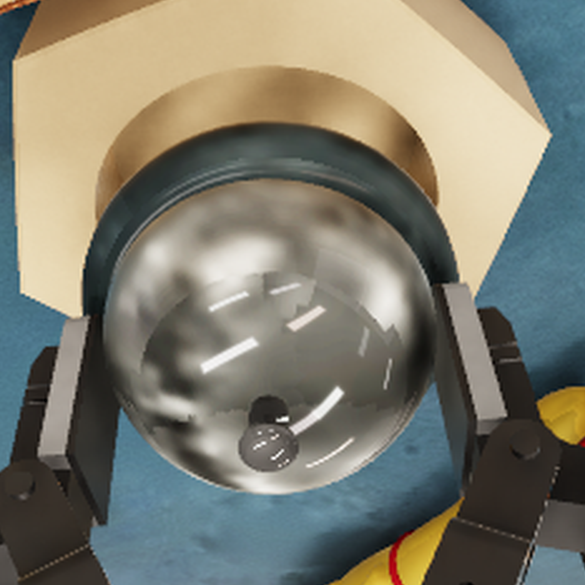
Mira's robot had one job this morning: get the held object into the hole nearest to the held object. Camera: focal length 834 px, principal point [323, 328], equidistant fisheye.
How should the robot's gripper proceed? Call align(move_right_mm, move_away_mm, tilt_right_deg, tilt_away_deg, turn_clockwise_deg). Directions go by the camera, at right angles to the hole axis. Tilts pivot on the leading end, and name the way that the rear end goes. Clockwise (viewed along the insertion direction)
align(0.0, 0.0, 1, 19, 0)
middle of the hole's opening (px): [267, 216]
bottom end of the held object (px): [270, 304]
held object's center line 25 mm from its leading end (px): [269, 364]
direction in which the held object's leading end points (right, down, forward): [-0.05, -0.48, 0.88]
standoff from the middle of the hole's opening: 29.3 mm
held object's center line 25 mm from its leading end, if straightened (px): [274, 396]
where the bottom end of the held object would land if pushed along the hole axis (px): [267, 216]
